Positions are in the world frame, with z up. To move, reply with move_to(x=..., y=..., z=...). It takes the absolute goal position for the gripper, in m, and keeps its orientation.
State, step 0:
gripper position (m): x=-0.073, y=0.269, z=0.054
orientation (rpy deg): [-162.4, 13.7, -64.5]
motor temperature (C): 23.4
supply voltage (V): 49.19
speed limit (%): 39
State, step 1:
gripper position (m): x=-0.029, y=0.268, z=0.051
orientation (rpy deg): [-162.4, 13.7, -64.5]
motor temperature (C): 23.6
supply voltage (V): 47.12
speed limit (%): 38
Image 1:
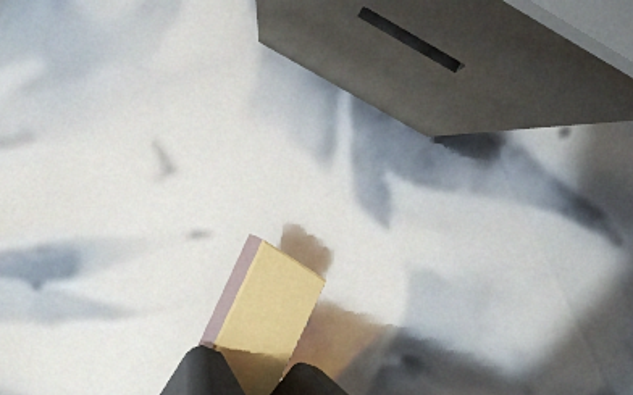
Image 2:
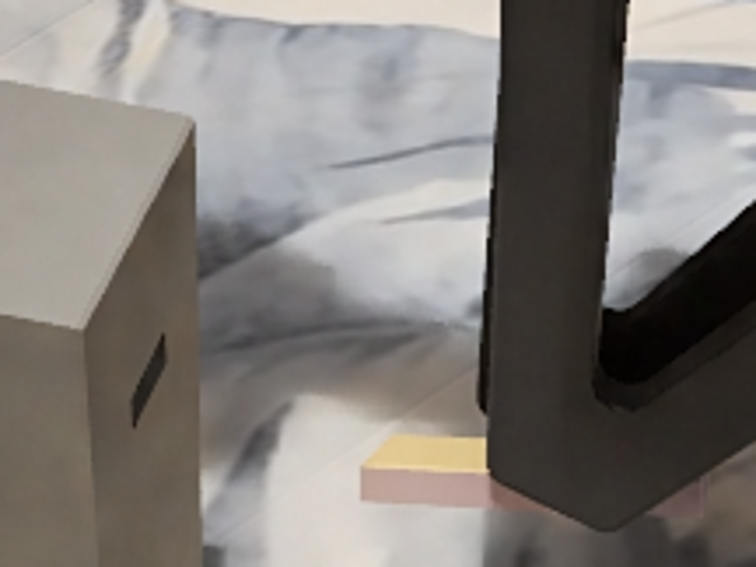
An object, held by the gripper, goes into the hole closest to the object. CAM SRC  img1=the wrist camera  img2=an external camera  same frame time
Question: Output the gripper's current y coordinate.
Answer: 0.268 m

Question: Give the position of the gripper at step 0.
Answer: x=-0.073, y=0.269, z=0.054
